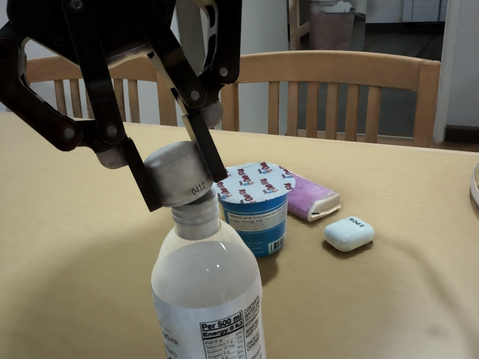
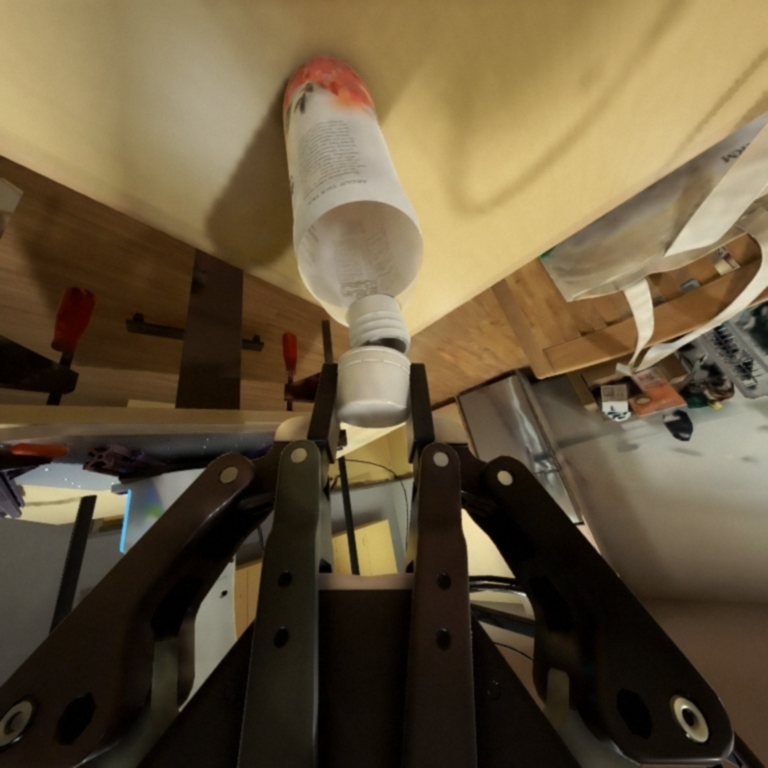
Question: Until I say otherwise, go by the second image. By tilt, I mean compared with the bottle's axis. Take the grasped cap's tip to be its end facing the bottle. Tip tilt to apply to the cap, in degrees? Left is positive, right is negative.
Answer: +11°
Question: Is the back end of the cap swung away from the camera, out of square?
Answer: No
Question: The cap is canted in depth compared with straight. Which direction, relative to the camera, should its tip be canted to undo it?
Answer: Toward the camera
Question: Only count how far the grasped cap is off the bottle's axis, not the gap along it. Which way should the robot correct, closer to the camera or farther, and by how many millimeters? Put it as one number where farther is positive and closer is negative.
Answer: -2 mm
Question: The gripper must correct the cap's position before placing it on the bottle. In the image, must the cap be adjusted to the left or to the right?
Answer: To the right
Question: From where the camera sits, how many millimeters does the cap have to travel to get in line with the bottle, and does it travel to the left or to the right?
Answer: 5 mm, to the right
